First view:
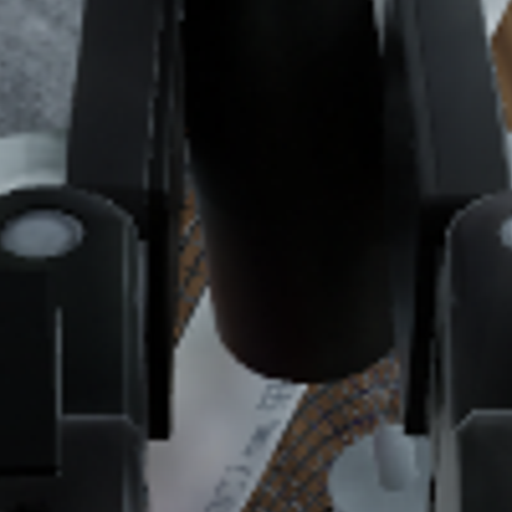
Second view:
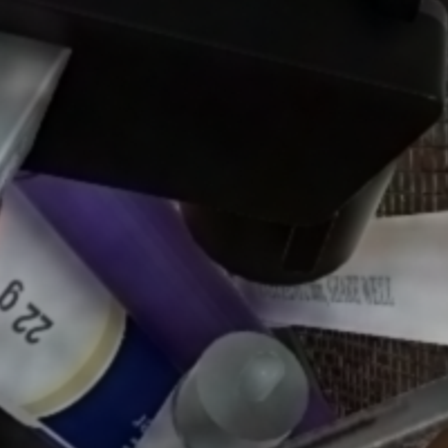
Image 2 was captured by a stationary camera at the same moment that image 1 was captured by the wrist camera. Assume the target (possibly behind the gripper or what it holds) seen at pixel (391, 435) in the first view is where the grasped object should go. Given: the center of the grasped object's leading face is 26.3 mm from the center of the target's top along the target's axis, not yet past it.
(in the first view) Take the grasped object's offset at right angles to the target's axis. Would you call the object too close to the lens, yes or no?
No
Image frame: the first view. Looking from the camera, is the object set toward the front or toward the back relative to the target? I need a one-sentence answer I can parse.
It is set toward the back.
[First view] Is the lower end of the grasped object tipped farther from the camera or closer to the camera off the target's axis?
Closer
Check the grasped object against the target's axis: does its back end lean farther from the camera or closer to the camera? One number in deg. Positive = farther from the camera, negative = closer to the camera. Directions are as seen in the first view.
11
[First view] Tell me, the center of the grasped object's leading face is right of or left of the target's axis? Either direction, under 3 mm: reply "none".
Left
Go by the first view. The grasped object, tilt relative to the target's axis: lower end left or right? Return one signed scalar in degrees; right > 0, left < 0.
1
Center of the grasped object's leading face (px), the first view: (314, 306)
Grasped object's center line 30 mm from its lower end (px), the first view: (282, 72)
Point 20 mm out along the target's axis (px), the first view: (384, 344)
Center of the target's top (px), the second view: (266, 363)
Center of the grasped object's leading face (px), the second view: (274, 197)
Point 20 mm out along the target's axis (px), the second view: (261, 286)
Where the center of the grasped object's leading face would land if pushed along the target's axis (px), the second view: (277, 313)
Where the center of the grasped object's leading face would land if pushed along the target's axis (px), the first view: (330, 430)
